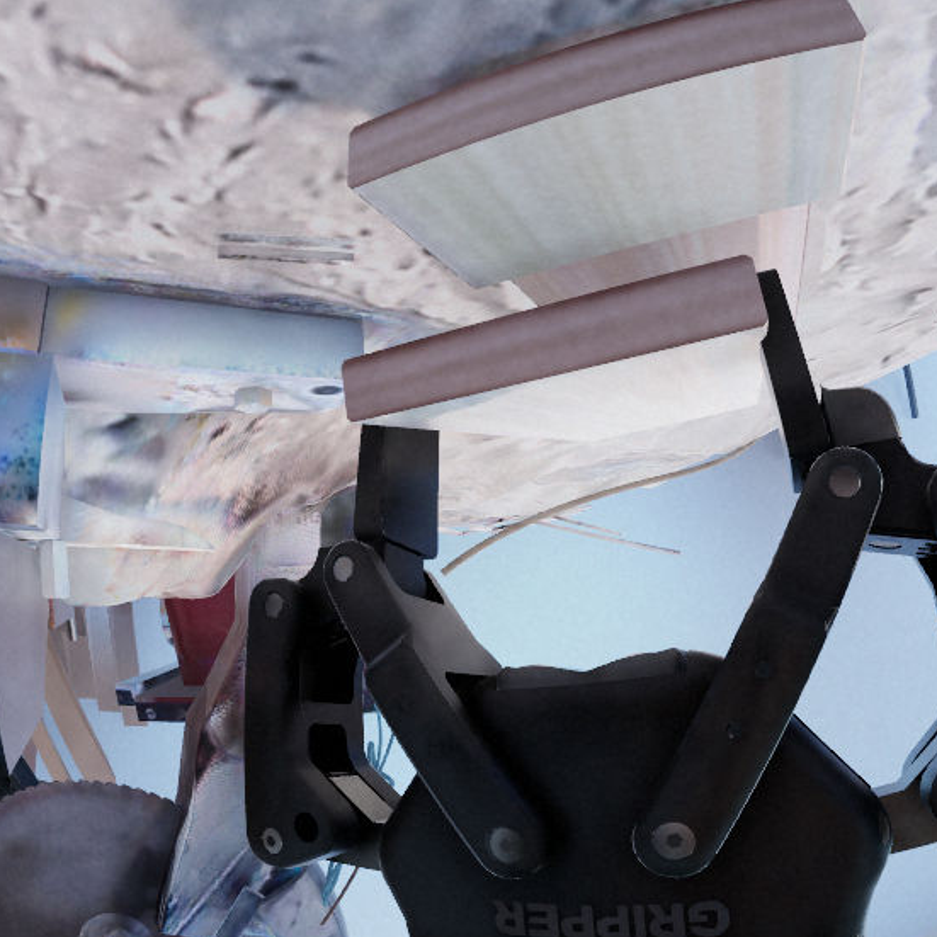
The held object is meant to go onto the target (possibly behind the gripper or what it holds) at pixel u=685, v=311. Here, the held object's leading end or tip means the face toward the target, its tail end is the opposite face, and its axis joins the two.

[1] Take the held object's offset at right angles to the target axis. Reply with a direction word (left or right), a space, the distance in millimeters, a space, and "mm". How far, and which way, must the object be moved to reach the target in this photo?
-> right 21.2 mm
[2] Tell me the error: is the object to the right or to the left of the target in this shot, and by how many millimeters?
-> To the left, 21.2 millimeters
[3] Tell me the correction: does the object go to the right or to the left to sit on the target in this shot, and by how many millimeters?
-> To the right, 21.2 millimeters
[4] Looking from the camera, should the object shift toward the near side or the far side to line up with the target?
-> Far side
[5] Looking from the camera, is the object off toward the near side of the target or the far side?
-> Near side
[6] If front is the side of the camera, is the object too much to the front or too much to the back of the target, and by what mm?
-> Too much to the front, 5.3 mm.
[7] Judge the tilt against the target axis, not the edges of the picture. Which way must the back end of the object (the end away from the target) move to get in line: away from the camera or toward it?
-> Toward it
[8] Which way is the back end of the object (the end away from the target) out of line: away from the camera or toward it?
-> Away from the camera
